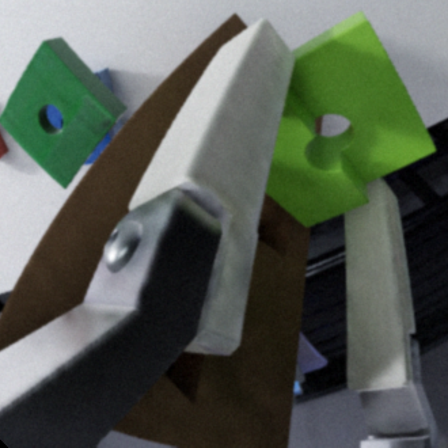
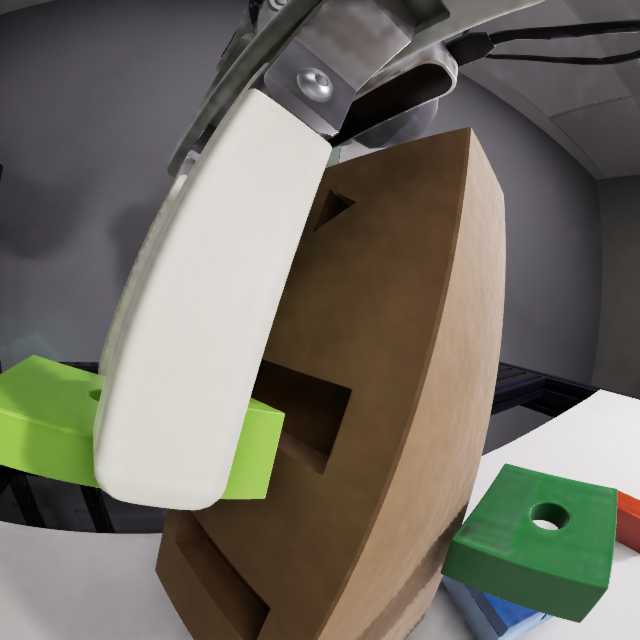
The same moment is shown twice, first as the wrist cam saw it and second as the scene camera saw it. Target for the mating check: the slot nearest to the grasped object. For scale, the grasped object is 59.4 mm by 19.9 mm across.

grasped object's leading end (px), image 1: [263, 168]
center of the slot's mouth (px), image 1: [235, 194]
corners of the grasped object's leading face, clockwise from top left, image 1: [217, 99], [306, 192], [306, 228], [201, 132]
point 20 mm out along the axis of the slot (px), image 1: [273, 174]
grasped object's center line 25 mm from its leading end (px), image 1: [318, 140]
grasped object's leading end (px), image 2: [222, 420]
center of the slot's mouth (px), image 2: [264, 398]
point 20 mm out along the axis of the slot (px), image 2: [206, 382]
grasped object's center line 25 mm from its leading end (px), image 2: [137, 403]
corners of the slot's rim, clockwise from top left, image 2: [231, 347], [352, 389], [322, 475], [213, 401]
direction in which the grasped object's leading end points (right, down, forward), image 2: [0.74, 0.29, 0.60]
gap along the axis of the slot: 10.8 mm
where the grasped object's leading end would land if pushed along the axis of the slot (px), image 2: [252, 425]
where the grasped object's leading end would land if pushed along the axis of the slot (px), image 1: [244, 178]
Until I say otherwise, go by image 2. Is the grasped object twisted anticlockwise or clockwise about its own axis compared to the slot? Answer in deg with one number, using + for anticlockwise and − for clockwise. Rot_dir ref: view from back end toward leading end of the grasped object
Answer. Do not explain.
3
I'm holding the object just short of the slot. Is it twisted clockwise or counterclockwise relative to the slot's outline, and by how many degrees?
Counterclockwise, 3 degrees.
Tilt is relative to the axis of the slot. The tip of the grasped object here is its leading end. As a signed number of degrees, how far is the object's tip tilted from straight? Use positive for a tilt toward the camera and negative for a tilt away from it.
+5°
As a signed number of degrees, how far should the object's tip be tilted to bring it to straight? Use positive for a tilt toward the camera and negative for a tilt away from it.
-5°
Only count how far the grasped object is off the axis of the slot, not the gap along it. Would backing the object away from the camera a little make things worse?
Yes
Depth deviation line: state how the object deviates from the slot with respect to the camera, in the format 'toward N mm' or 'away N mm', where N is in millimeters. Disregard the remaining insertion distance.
away 3.2 mm
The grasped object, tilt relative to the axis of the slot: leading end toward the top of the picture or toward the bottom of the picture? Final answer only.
up
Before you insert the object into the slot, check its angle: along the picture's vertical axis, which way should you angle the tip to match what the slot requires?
Down
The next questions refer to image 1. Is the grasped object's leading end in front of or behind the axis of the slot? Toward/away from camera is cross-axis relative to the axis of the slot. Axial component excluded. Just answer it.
behind
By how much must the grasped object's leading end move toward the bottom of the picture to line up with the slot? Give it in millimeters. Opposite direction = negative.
3.9
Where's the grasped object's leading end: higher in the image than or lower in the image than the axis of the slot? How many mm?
3.9 mm higher
